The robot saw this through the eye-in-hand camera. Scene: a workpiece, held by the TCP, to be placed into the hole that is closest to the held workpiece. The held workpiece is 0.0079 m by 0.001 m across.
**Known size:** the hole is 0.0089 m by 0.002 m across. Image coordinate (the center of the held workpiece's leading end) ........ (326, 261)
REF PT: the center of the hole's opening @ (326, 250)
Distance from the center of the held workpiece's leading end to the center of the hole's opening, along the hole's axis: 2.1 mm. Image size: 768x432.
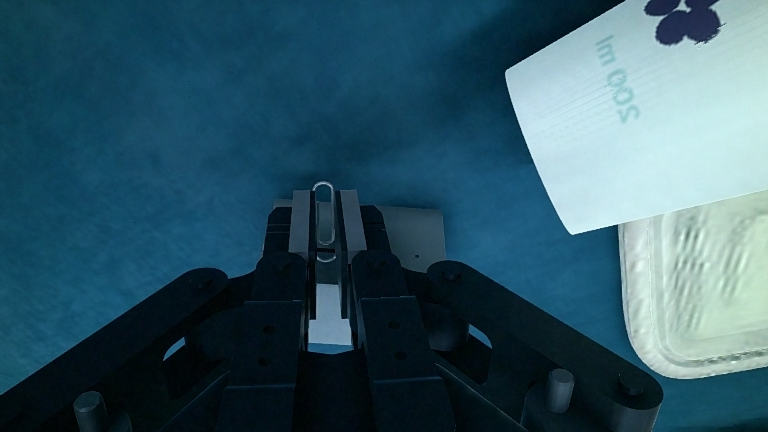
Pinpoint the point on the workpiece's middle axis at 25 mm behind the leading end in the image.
(324, 192)
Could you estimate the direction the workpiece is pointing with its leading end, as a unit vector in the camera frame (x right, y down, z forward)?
[-0.03, 0.89, 0.46]
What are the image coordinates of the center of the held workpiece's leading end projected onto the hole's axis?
(326, 245)
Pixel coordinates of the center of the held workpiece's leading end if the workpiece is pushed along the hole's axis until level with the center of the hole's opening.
(326, 266)
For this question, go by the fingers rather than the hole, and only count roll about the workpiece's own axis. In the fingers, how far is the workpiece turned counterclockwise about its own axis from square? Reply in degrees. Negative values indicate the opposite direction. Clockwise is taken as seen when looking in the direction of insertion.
2
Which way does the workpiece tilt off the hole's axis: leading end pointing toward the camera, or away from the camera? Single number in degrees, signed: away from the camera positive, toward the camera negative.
-12
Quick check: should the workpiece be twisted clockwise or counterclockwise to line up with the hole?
clockwise
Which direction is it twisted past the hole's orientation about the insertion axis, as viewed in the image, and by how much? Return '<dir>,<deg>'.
counterclockwise,8
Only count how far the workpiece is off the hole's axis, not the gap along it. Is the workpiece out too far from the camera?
No
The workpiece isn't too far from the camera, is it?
No, it isn't.
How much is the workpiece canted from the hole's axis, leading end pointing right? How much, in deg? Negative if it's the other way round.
2
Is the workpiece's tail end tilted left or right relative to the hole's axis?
left
